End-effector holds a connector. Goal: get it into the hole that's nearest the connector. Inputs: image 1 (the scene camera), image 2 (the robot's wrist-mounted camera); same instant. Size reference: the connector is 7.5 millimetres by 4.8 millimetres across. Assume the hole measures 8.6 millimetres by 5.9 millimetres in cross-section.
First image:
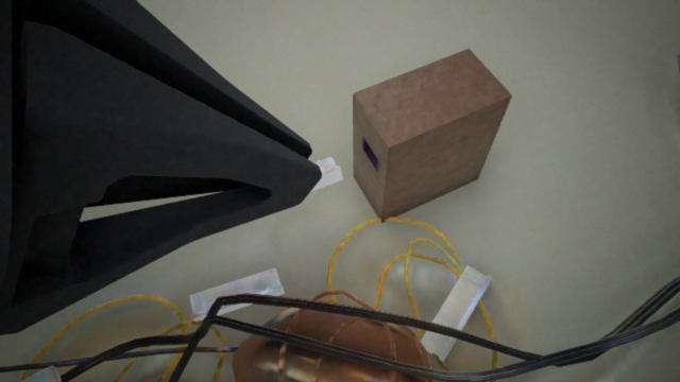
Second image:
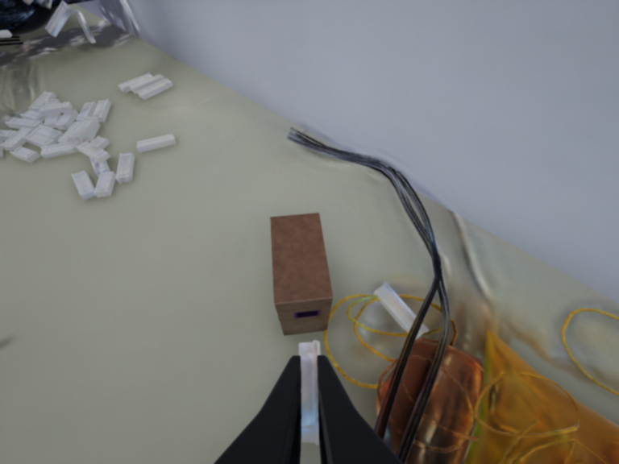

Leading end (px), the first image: (338, 166)
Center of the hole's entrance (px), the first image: (370, 154)
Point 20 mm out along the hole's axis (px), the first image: (309, 179)
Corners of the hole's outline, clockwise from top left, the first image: (363, 138), (377, 159), (376, 170), (363, 149)
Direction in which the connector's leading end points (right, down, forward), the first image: [0.93, -0.35, 0.10]
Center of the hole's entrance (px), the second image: (307, 314)
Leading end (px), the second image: (309, 341)
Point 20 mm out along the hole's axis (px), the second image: (313, 367)
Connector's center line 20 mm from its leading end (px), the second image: (310, 401)
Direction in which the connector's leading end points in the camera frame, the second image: [-0.02, -0.87, 0.50]
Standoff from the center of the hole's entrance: 10.5 mm
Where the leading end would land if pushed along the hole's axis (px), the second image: (306, 314)
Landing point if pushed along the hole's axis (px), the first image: (369, 153)

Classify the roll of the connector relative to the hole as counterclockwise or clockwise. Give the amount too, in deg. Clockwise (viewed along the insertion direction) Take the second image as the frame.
18° counterclockwise

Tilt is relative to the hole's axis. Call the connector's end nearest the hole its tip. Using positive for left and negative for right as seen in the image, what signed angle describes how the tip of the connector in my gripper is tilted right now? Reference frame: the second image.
-5°

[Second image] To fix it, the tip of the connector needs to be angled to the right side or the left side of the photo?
It needs to be angled to the left side.

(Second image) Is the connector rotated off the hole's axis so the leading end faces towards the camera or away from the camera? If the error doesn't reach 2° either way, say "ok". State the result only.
Towards

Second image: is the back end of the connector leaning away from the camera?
yes

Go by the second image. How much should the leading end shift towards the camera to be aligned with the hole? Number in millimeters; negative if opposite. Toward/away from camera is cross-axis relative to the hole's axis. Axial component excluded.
0.1

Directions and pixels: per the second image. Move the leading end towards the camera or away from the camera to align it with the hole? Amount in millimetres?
0.1 mm towards

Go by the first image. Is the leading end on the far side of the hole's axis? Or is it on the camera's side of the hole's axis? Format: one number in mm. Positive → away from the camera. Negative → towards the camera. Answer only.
0.3
